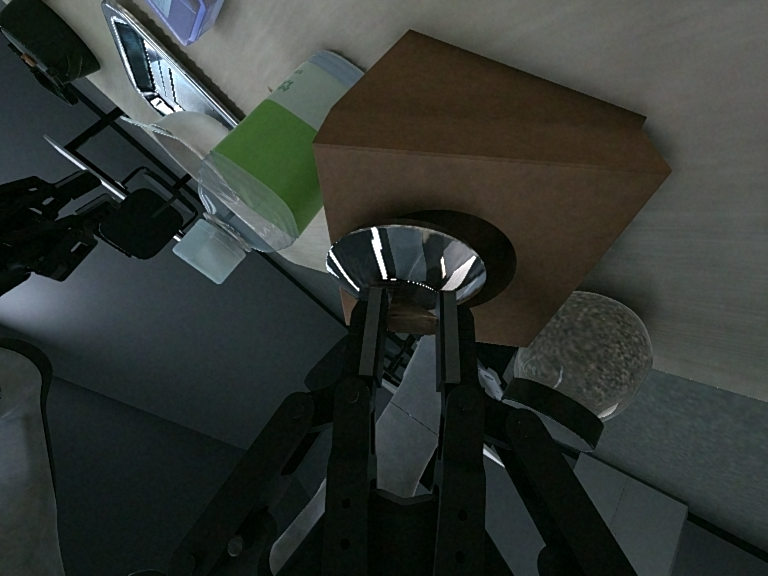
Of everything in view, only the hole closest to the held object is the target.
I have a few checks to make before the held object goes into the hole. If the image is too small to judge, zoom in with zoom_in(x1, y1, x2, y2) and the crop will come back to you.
zoom_in(130, 80, 560, 510)
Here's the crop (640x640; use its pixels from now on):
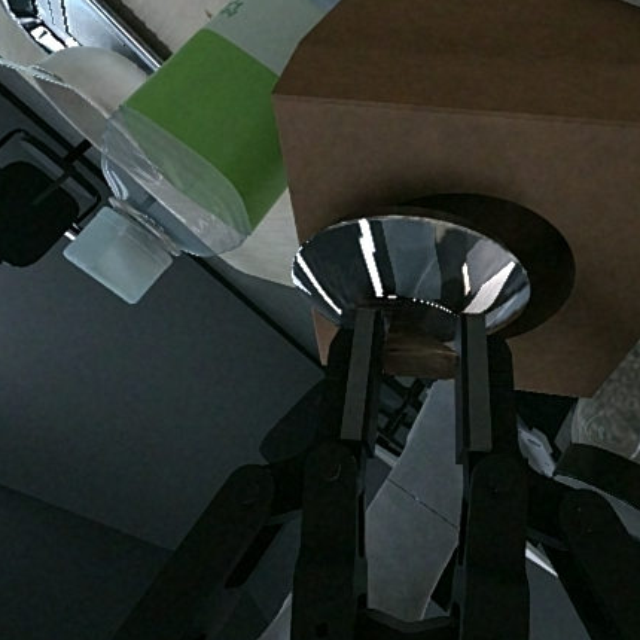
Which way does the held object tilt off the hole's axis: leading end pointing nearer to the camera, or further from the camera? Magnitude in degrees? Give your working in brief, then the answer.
If it were straight, the held object would be seen about 49° from end-on
It's seen about 57° from end-on
Its rear end leans 57 - 49 = 8° further from the camera, so its leading end points nearer to the camera
=> 8° nearer
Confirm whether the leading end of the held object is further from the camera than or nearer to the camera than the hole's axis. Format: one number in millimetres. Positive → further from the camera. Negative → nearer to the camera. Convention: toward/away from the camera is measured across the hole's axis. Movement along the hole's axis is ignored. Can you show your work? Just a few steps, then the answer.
Leading end at [409, 275], hole at [455, 283]
Gap along the axis ≈ 6.1 mm
Pushed straight in, it lands at [411, 262]
Its miss has a component of 16.9 px nearer to the camera
Scale that way ≈ 1.86 px/mm
Offset = 16.9 / 1.86 = 9.1 mm
=> -9.1
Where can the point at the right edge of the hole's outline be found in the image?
[570, 293]
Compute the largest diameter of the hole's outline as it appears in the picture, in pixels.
230
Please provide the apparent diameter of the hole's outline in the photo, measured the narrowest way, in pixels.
151
